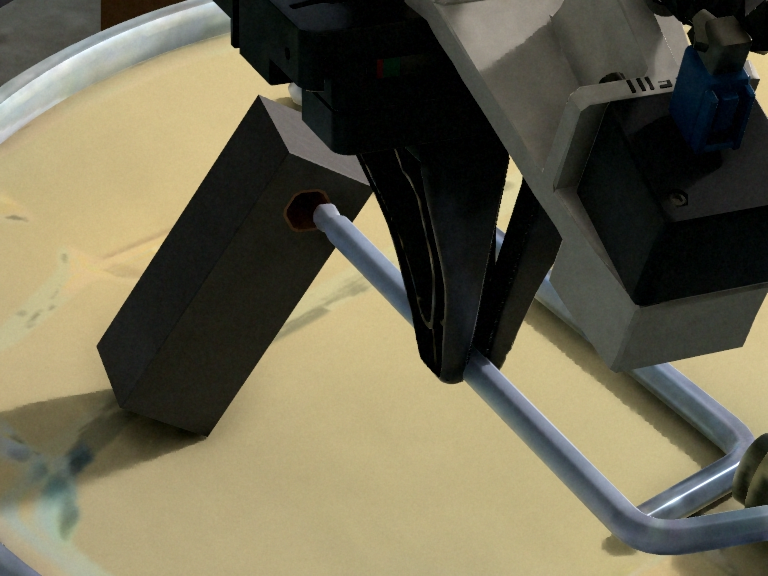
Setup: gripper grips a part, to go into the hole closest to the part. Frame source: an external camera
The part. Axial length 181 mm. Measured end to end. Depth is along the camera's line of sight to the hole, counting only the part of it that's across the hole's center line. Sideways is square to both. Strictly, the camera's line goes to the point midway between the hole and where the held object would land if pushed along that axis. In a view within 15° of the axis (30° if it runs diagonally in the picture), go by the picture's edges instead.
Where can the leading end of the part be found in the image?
x=322, y=212

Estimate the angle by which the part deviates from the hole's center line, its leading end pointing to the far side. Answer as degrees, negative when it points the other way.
6

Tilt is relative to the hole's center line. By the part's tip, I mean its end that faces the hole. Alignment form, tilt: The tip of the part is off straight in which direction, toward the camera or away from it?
The tip is off straight by 6° away from the camera.

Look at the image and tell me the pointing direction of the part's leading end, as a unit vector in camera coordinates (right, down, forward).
[-0.39, -0.40, 0.83]

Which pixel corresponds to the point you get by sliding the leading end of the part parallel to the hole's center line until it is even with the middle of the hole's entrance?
x=314, y=198

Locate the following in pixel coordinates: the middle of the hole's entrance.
x=308, y=210

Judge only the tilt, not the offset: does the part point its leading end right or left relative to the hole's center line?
Left

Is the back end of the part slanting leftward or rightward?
It slants rightward.

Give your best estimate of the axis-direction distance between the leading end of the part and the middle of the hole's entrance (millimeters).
6.8

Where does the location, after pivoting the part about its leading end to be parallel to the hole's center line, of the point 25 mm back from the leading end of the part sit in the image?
x=351, y=266

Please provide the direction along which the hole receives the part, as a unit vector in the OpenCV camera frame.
[-0.30, -0.55, 0.77]

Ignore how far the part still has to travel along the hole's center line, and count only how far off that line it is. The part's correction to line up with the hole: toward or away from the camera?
Away

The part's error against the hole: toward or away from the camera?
Toward
